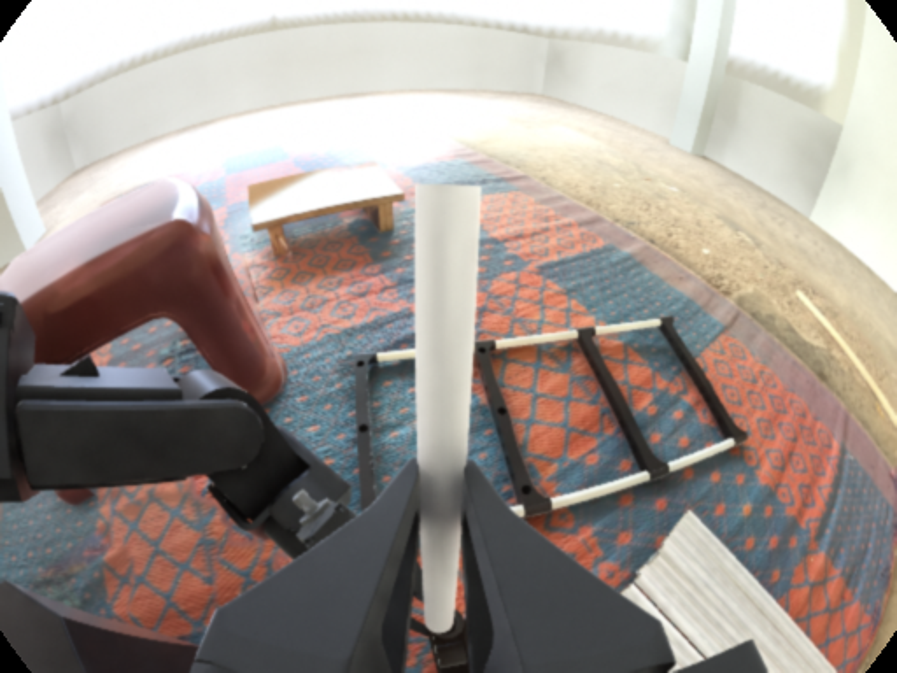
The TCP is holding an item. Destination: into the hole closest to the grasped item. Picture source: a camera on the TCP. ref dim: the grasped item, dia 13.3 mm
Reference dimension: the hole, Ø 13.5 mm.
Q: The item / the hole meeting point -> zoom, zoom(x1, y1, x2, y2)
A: zoom(360, 493, 540, 673)
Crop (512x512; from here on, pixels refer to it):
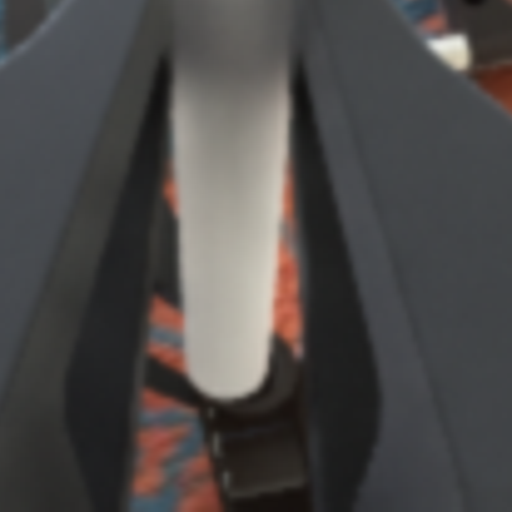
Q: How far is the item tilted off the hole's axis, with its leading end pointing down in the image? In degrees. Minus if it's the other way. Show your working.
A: Leading end at (227, 364)
50 mm back along its center line: (229, 219)
If it were straight, that would be at (237, 350)
The difference has a component of 134.2 px up in the image
At about 7.25 px/mm, that's 134.2 / 7.25 = 18.5 mm
Its back end leans asin(18.5 / 50) = 22° that way, so its leading end points down in the image
Answer: 22
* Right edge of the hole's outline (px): (282, 369)
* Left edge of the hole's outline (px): (210, 368)
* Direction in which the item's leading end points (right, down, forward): [-0.02, 0.93, 0.37]
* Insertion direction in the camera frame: [-0.05, 0.72, 0.69]
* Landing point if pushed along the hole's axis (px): (223, 370)
